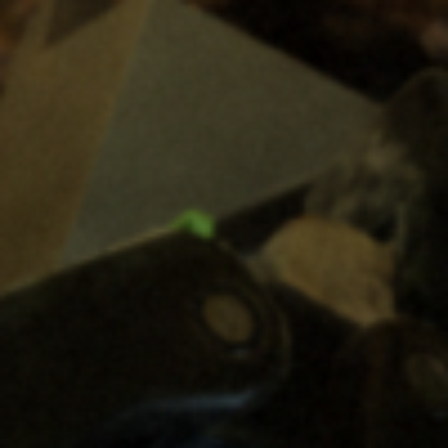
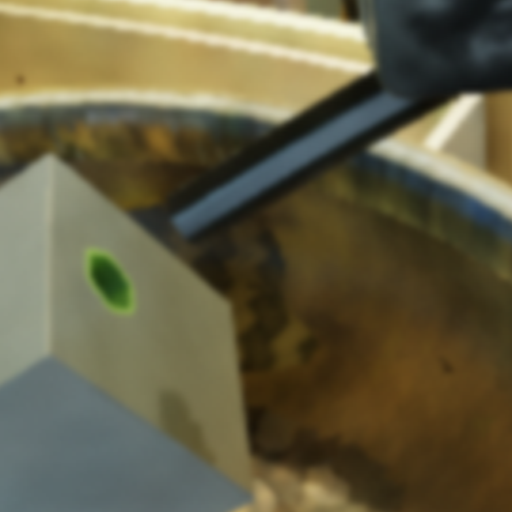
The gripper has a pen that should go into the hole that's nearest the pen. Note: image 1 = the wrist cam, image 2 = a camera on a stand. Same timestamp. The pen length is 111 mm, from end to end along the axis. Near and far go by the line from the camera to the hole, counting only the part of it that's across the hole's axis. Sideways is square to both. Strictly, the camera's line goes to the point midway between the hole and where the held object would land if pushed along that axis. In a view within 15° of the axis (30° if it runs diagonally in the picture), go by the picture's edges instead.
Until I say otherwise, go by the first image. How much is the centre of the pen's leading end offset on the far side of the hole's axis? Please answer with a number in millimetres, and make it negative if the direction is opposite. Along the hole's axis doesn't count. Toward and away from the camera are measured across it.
-2
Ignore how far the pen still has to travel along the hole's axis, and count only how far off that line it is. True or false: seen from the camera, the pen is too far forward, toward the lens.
True
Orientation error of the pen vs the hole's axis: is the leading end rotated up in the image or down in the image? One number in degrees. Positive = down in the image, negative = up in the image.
+1
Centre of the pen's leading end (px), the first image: (242,238)
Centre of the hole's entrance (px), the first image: (198,252)
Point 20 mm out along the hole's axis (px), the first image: (279,224)
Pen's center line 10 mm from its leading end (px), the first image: (283,223)
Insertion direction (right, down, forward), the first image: [-0.48, 0.21, 0.85]
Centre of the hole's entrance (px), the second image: (110,281)
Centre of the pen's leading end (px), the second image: (185,221)
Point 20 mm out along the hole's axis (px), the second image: (231,208)
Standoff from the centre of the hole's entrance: 14 mm
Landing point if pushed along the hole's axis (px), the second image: (104,271)
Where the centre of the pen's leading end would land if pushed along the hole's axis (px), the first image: (188,257)
